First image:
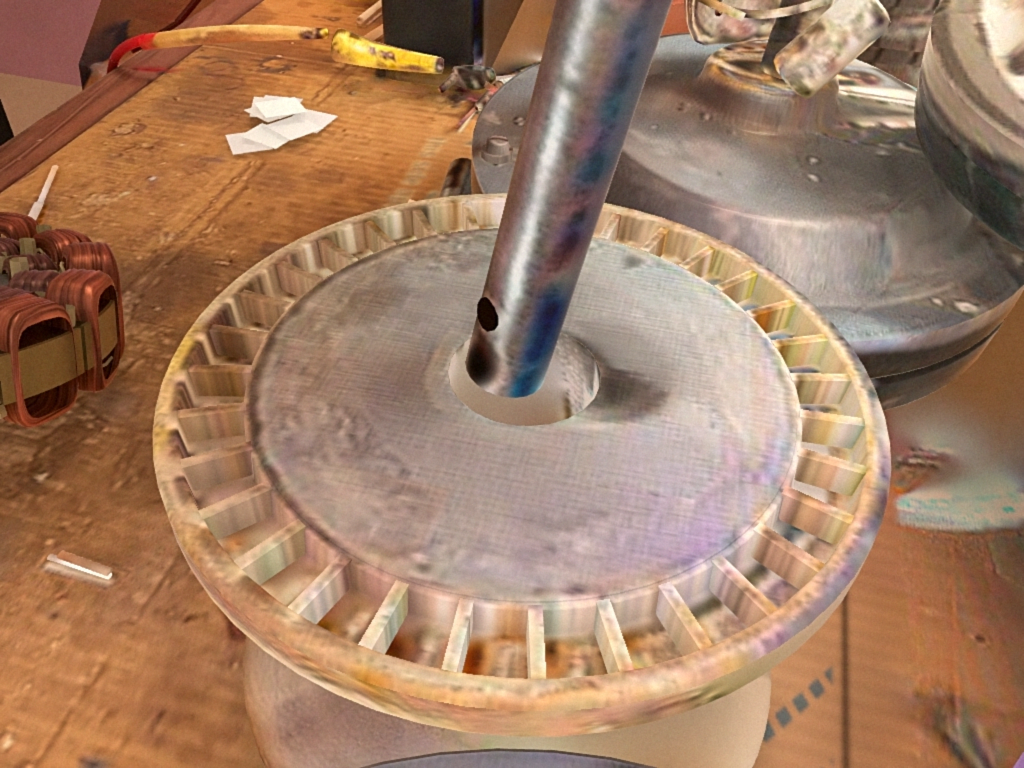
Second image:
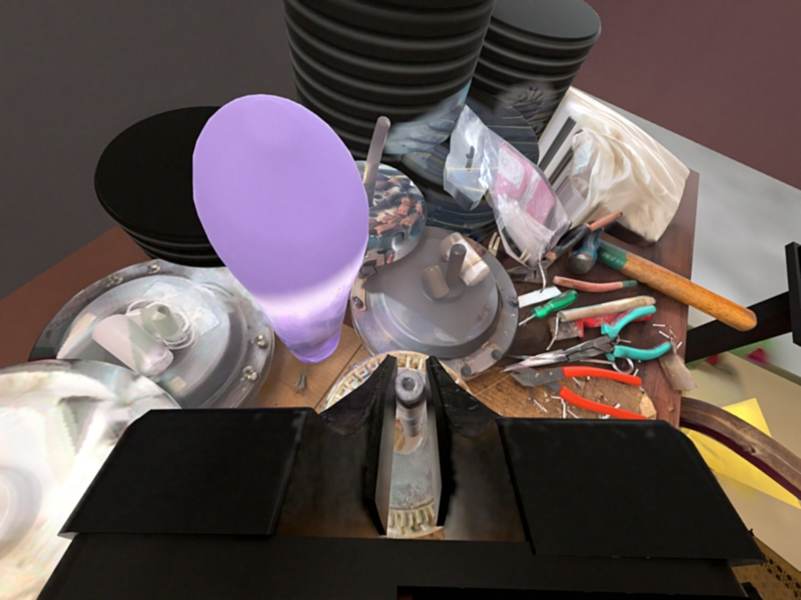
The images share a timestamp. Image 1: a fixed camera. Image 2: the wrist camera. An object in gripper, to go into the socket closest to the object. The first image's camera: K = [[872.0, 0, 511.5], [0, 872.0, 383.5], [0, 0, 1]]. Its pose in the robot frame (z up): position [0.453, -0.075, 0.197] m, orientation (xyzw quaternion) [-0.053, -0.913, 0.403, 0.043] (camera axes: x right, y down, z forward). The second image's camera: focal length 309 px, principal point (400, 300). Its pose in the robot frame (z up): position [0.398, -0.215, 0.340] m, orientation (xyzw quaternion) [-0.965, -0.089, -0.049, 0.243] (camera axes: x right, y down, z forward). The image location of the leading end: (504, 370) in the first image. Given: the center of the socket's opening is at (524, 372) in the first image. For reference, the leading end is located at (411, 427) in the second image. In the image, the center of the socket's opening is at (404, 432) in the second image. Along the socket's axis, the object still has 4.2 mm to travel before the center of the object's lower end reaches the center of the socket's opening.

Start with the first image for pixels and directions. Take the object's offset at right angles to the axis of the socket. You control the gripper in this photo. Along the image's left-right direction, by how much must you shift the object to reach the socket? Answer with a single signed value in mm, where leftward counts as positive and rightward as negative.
-4 mm

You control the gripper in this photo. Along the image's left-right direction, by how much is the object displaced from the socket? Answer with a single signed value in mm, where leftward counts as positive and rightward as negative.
+4 mm

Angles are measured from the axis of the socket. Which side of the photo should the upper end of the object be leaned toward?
The left.

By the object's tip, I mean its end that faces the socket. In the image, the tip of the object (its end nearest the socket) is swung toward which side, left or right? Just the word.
left

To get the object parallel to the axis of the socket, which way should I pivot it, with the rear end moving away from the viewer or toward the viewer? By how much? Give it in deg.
0°

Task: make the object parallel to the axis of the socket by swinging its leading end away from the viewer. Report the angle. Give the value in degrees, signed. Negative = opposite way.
0

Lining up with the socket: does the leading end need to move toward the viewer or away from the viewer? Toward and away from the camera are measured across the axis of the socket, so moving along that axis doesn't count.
Away

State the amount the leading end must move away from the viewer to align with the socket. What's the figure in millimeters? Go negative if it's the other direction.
+5

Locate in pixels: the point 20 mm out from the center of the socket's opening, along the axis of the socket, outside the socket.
(530, 280)

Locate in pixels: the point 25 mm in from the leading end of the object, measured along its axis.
(539, 251)

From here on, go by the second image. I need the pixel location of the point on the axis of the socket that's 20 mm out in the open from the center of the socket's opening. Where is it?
(408, 430)

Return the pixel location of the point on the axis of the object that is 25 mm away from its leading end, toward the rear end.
(411, 421)

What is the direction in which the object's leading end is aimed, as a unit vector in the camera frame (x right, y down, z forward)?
[0.04, 0.51, 0.86]

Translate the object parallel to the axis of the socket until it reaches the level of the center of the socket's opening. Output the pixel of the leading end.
(410, 427)

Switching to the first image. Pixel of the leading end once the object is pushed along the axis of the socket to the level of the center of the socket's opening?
(503, 388)
